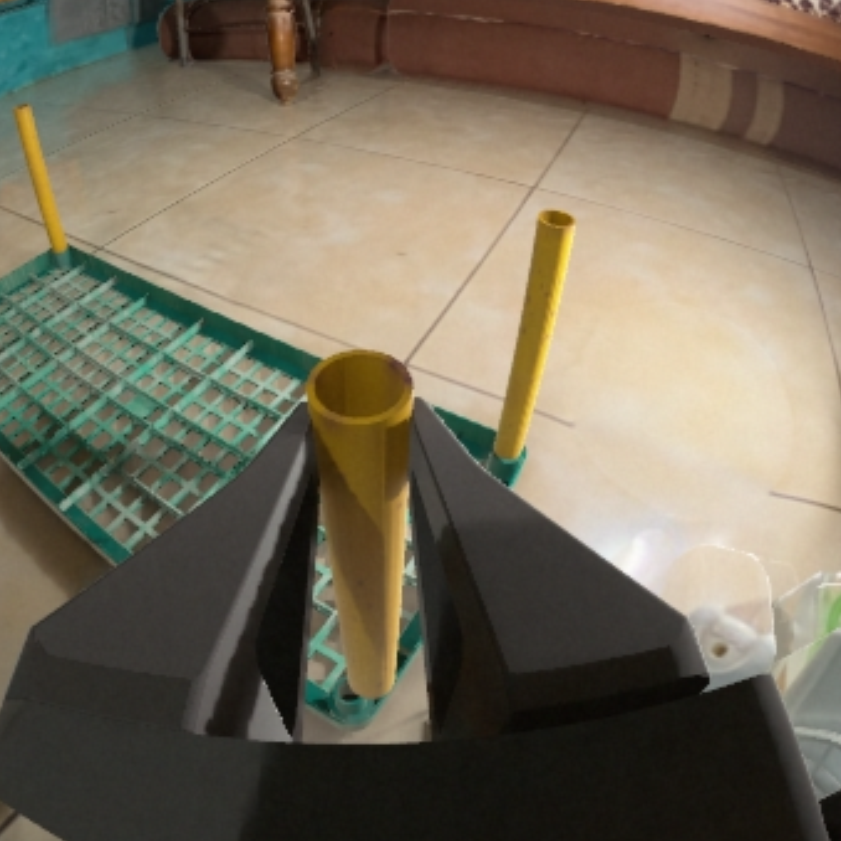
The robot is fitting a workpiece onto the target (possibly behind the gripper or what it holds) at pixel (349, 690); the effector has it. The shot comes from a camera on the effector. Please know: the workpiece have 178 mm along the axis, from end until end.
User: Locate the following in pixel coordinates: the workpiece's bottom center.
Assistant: (371, 678)
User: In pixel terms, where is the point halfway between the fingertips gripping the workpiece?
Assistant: (362, 422)
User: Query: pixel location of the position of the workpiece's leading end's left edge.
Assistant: (348, 678)
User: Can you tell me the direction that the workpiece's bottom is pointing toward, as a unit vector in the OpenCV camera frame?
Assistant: [0.04, 0.82, 0.57]
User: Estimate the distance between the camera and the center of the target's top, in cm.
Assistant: 29.5 cm
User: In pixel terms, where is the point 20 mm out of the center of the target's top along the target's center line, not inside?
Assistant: (348, 679)
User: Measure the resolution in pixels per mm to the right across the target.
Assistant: 2.1
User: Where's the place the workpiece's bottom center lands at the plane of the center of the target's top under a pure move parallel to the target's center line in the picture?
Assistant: (370, 696)
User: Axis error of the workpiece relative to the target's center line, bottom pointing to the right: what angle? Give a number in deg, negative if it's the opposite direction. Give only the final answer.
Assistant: +1
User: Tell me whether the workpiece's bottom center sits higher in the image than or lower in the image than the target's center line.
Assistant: Lower
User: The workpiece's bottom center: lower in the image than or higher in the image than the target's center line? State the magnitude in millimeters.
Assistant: 3.7 mm lower
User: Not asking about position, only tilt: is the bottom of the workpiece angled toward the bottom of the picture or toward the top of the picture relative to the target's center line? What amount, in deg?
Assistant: 0 degrees
